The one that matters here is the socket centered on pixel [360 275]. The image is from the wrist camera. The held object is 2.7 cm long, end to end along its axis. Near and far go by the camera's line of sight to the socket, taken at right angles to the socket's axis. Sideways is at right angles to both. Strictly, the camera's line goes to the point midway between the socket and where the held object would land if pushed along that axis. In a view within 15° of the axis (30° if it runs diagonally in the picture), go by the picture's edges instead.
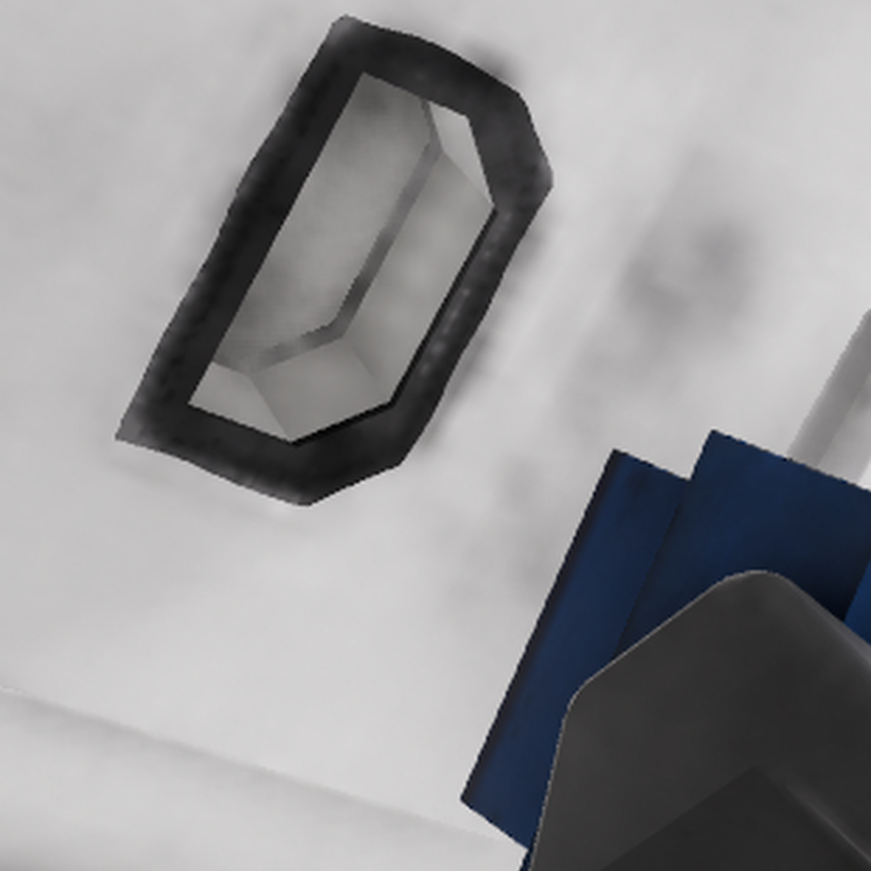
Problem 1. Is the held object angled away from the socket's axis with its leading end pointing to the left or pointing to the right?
left
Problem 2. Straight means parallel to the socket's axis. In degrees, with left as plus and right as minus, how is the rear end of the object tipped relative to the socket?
-11°
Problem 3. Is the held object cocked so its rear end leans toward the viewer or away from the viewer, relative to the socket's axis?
toward
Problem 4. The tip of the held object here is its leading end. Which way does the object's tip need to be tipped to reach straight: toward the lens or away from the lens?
Toward the lens, by 10°.
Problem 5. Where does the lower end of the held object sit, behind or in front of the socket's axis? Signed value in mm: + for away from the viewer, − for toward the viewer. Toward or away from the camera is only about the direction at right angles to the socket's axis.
11
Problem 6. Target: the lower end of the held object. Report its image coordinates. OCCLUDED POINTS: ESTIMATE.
x=611, y=654
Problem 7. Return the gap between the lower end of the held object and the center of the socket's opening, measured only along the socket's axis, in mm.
21 mm
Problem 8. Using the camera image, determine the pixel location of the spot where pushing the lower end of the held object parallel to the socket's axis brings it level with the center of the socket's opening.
x=458, y=449
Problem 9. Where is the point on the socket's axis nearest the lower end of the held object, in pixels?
x=506, y=465
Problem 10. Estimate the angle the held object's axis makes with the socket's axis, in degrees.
15°
